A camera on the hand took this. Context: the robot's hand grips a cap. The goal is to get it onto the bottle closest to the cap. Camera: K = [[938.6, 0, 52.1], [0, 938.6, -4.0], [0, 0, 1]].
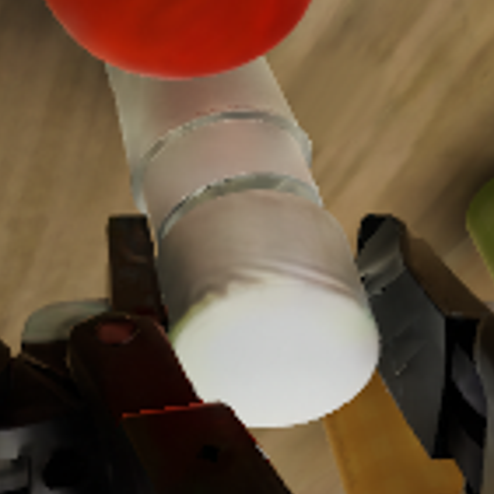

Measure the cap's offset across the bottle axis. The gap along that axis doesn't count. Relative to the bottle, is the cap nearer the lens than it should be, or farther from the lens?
Farther

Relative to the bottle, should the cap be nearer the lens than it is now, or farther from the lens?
Nearer

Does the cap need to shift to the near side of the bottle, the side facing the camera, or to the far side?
near

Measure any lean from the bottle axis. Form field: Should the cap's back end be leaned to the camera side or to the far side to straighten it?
The back end should be leaned 11° to the far side.

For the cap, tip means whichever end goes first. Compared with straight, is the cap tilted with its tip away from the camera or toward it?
It's tilted with its tip away from the camera.

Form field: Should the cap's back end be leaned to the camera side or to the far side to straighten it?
The back end should be leaned 11° to the far side.

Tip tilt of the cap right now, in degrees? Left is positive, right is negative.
-3°
